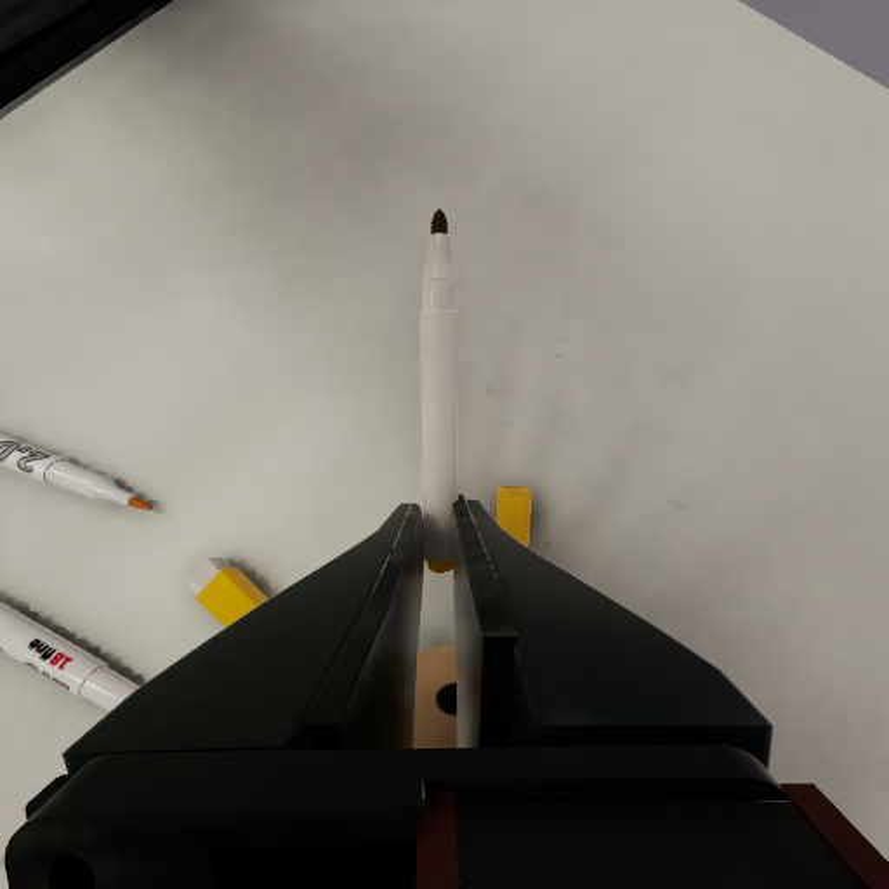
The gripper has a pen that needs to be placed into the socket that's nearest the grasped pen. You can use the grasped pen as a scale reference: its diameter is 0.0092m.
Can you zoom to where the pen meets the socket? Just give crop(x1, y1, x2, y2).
crop(280, 440, 670, 830)
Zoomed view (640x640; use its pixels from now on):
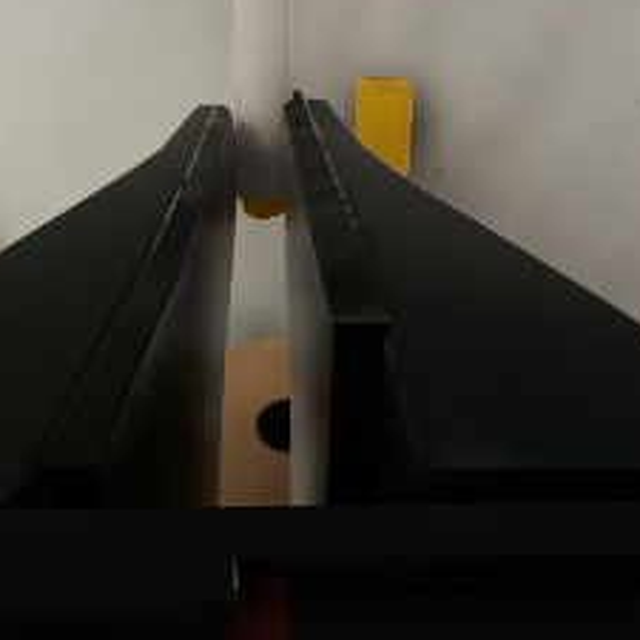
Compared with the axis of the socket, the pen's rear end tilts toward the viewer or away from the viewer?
toward
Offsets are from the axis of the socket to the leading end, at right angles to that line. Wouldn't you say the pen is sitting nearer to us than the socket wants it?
No
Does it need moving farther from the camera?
No.
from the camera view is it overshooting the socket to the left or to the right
to the left
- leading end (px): (264, 209)
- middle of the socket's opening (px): (288, 424)
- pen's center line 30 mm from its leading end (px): (263, 37)
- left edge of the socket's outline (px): (258, 425)
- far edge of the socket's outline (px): (287, 401)
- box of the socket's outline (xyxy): [259, 401, 318, 450]
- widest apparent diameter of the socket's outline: 59 px
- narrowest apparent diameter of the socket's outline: 49 px
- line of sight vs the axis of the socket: 45°
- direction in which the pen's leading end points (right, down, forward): [0.00, 0.97, 0.26]
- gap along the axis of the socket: 34.6 mm
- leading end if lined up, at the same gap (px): (286, 236)
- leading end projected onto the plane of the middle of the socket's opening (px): (267, 386)
